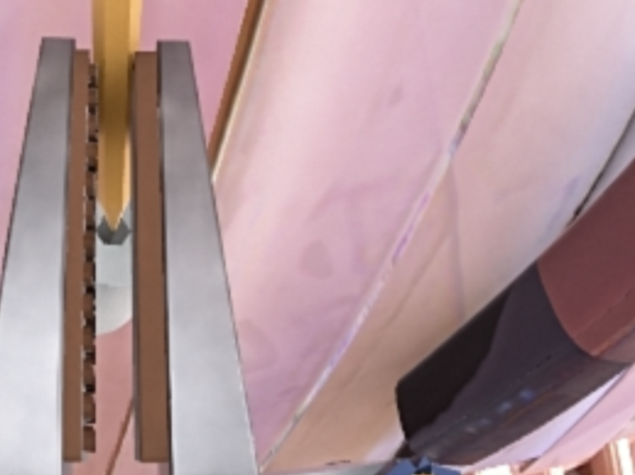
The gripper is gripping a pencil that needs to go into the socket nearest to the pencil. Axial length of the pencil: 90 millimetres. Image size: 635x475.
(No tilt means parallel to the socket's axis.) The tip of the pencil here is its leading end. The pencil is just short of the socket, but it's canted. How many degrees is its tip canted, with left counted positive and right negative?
-9°

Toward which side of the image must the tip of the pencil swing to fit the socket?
Left

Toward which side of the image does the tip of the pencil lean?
Right
